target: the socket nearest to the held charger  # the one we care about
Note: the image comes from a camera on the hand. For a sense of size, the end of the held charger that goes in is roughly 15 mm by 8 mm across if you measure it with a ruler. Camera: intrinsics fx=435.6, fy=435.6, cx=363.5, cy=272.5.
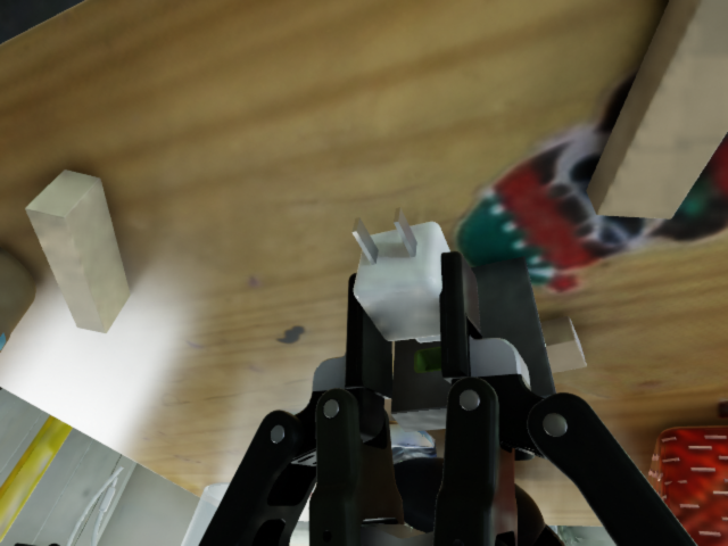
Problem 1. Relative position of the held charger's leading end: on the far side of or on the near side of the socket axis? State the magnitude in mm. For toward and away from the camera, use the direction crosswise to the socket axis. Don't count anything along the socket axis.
far side, 2.8 mm
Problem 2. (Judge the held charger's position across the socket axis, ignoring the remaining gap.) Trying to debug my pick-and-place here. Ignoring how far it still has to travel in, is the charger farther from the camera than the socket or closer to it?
Farther
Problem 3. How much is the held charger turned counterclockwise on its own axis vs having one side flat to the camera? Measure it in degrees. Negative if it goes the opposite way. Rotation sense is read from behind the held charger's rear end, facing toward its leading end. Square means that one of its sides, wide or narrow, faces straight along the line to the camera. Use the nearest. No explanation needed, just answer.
-25.5
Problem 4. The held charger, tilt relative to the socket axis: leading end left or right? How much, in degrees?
right, 1.0°
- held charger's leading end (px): (437, 333)
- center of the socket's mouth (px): (437, 358)
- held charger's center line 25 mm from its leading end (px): (414, 291)
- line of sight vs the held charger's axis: 38.5°
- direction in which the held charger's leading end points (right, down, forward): [0.41, 0.65, 0.64]
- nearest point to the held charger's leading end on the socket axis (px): (430, 344)
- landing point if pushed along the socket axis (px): (444, 348)
